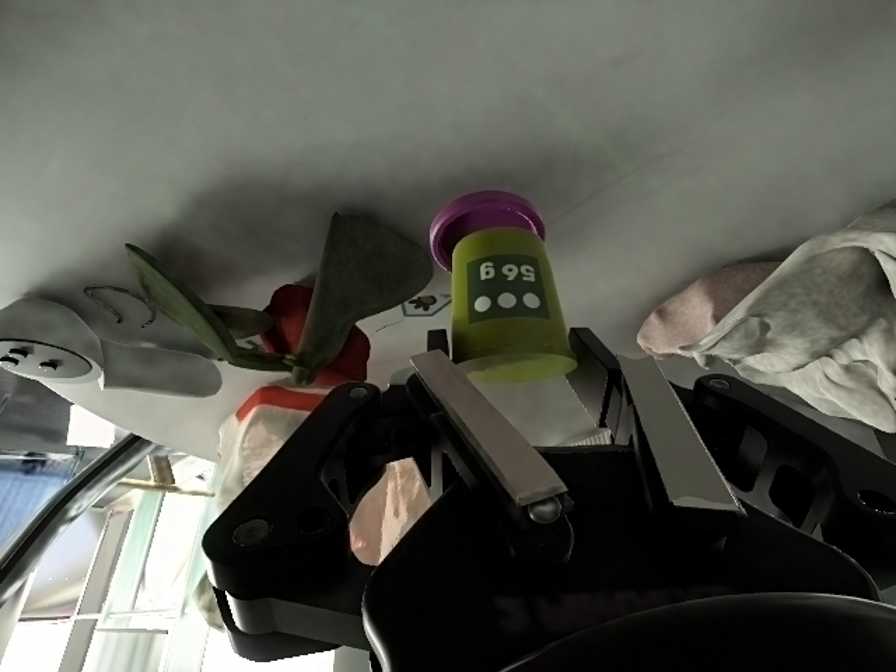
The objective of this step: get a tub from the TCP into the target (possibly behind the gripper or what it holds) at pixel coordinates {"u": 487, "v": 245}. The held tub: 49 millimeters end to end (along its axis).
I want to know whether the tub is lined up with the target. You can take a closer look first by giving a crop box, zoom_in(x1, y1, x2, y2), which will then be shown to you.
zoom_in(350, 120, 660, 430)
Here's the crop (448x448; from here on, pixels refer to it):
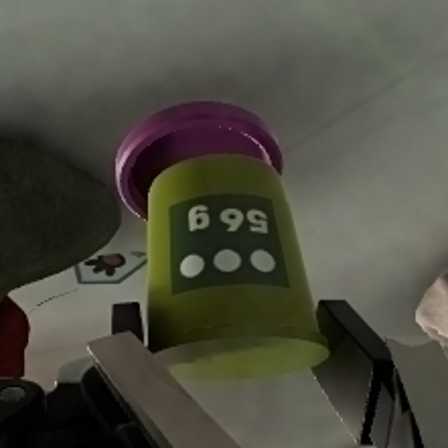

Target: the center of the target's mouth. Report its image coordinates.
(199, 181)

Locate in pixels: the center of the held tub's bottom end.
(215, 188)

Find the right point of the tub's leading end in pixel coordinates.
(283, 182)

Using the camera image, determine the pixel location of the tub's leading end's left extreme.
(148, 195)

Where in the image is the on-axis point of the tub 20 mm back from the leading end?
(219, 255)

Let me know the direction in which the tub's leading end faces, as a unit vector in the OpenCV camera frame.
[-0.03, -0.95, 0.31]

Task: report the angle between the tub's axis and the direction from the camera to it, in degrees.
62

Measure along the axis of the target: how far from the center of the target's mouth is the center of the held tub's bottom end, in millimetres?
12.4 mm

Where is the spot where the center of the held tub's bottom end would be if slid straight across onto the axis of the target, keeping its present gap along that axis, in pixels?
(202, 213)

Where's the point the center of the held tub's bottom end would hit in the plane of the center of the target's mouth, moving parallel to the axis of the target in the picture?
(211, 155)

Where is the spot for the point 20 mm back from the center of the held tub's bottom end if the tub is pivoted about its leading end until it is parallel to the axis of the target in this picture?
(221, 246)

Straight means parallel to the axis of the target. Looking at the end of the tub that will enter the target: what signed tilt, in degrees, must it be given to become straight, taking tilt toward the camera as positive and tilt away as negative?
-13°

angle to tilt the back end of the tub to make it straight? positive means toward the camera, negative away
+13°

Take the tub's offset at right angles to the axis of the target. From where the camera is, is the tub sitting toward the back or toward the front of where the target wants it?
front

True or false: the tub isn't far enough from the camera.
True

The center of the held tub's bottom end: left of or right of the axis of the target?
Right
